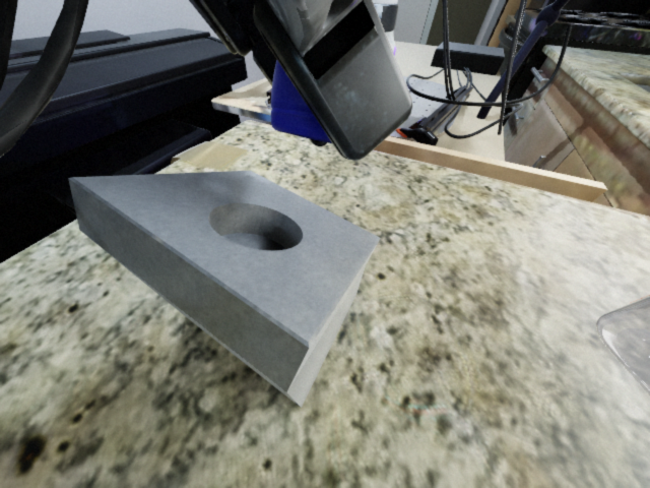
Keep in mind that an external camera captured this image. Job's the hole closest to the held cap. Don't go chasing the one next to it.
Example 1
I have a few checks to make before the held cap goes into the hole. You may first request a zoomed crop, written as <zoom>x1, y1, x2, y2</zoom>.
<zoom>170, 60, 430, 320</zoom>
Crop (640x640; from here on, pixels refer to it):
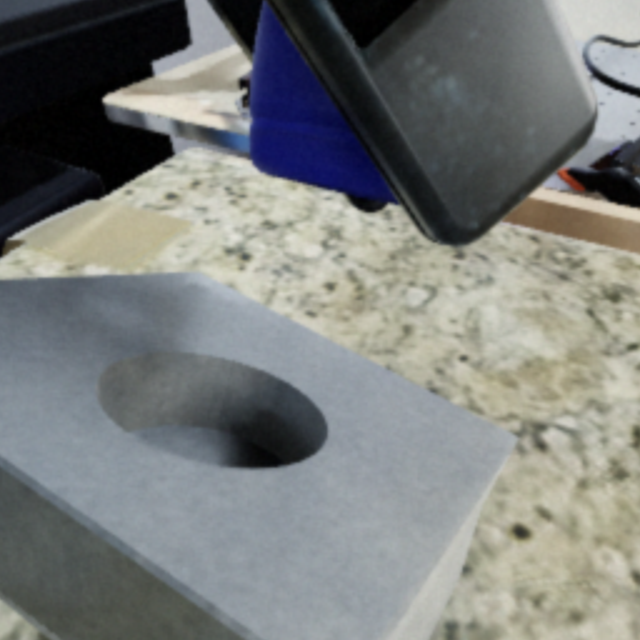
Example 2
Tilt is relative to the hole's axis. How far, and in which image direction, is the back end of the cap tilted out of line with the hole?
8° to the left
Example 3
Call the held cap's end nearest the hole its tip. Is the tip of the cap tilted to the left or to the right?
The tip is tilted to the right.
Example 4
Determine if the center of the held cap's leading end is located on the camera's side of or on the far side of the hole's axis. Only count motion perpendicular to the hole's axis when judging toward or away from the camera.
far side
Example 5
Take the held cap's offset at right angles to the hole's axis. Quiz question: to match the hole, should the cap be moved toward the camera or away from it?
Toward it
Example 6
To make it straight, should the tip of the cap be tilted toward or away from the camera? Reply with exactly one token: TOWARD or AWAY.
AWAY
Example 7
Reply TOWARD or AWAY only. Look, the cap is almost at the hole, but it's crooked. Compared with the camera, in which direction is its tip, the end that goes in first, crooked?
TOWARD
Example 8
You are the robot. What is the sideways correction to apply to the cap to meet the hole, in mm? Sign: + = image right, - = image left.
-11.0 mm
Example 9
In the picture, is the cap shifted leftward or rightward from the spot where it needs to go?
It's shifted rightward.
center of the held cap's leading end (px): (358, 195)
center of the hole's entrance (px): (221, 403)
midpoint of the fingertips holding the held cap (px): (449, 176)
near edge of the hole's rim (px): (196, 461)
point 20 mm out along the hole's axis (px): (251, 267)
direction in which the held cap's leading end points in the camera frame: [-0.20, 0.90, 0.40]
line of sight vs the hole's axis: 62°
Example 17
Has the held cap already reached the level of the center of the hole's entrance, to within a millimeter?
no
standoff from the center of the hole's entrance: 31.5 mm
